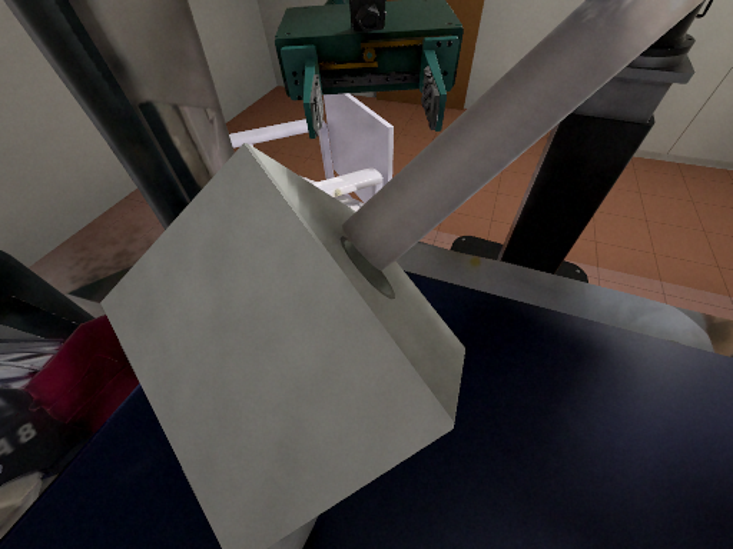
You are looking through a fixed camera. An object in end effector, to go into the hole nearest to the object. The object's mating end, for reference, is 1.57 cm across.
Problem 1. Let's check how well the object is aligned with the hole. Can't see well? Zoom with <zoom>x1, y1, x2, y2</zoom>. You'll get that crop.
<zoom>220, 60, 520, 360</zoom>
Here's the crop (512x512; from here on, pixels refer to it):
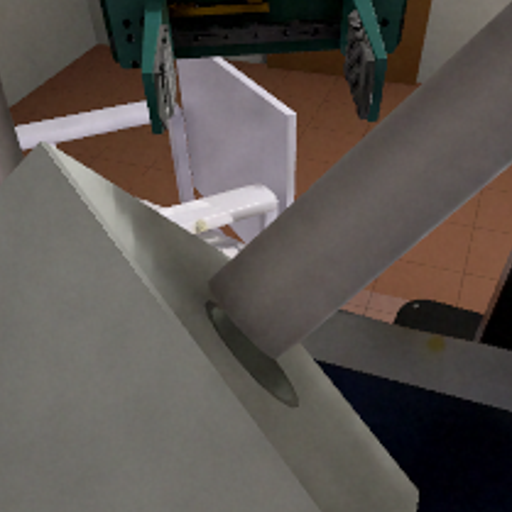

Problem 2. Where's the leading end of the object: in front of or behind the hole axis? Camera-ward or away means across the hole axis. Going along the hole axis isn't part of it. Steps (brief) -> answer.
Leading end at (244, 319), hole at (253, 353)
Gap along the axis ≈ 1.4 mm
Pushed straight in, it lands at (237, 325)
Its miss has a component of 6.0 px away from the viewer
Scale that way ≈ 1.4 px/mm
Offset = 6.0 / 1.4 = 4.3 mm
Answer: behind

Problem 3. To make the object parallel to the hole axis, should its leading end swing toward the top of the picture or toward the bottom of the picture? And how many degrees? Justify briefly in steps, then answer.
Leading end at (244, 319)
30 mm back along its center line: (405, 177)
If it were straight, that would be at (406, 177)
The difference has a component of 0.6 px toward the top of the picture
At about 7.28 px/mm, that's 0.6 / 7.28 = 0.1 mm
Its tail end leans asin(0.1 / 30) = 0° that way
Answer: 0 degrees
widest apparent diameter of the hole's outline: 121 px
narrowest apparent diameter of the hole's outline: 26 px
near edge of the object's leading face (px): (235, 324)
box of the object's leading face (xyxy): [208, 279, 278, 360]
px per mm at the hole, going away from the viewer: 1.5
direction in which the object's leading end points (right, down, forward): [-0.74, 0.63, 0.22]
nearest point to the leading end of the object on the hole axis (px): (260, 346)
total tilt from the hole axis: 1 degree
